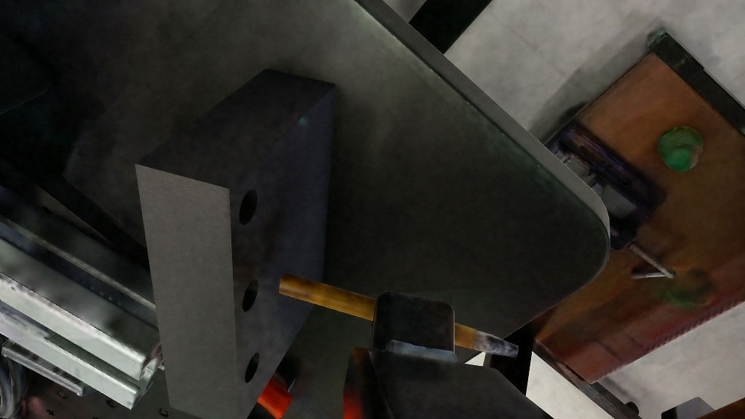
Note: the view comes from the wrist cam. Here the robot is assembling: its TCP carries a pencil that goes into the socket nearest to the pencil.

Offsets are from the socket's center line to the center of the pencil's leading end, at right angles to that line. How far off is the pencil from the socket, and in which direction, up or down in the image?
6.2 mm up
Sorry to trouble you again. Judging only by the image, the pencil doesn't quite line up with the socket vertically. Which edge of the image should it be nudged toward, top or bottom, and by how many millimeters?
Bottom, 6.2 mm
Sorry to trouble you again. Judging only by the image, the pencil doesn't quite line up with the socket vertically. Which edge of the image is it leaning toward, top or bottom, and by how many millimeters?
Top, 6.2 mm
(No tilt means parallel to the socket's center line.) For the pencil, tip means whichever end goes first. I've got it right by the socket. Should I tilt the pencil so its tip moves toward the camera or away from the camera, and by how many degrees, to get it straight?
Tip away from the camera, 7°
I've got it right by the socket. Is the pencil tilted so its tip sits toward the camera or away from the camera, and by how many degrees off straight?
Tip toward the camera, 7°
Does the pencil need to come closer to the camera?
Yes.
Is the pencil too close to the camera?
No.
